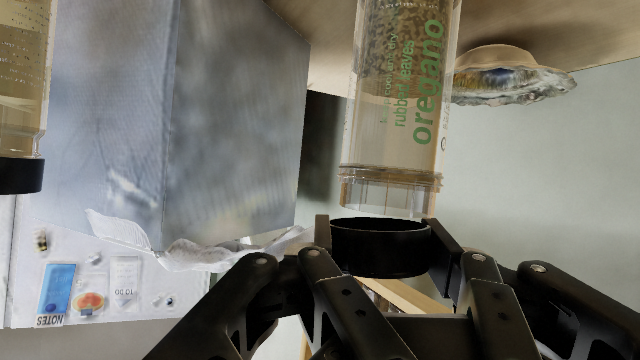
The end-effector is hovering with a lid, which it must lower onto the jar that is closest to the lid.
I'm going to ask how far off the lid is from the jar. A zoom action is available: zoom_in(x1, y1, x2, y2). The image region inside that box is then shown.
zoom_in(290, 140, 500, 350)
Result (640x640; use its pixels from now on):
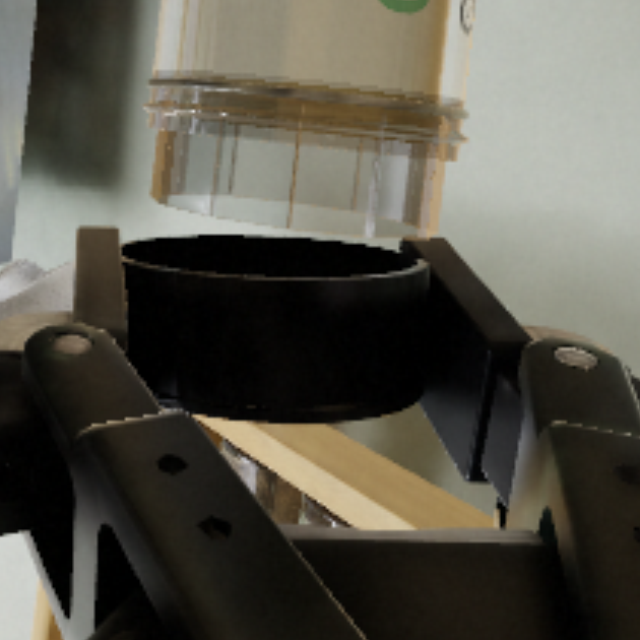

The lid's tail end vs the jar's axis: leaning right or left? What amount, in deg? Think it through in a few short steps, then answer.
Leading end at (263, 253)
10 mm back along its center line: (262, 316)
If it were straight, that would be at (256, 315)
The difference has a component of 6.0 px right
At about 6.39 px/mm, that's 6.0 / 6.39 = 0.9 mm
Its tail end leans asin(0.9 / 10) = 5° that way, so its leading end points left
Final answer: right, 5°
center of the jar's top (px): (289, 214)
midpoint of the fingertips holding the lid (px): (251, 279)
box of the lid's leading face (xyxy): [107, 234, 428, 279]
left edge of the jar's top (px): (150, 197)
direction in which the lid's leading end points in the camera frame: [0.01, -1.00, -0.01]
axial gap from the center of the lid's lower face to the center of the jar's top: 7.0 mm
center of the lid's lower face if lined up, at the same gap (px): (284, 259)
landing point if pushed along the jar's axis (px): (268, 210)
